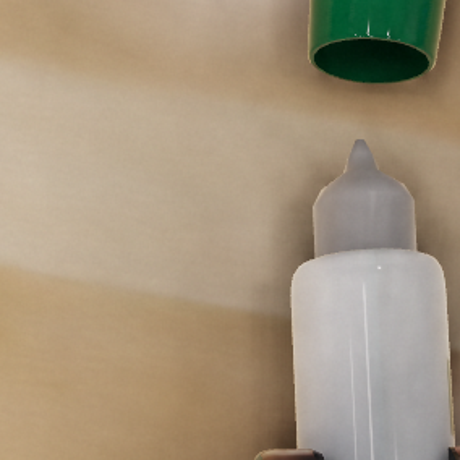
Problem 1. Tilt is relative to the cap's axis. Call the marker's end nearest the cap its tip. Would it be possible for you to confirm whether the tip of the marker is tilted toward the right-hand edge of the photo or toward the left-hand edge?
It is tilted toward the left-hand edge.

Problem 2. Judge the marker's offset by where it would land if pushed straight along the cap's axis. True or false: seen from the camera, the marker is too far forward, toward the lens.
True
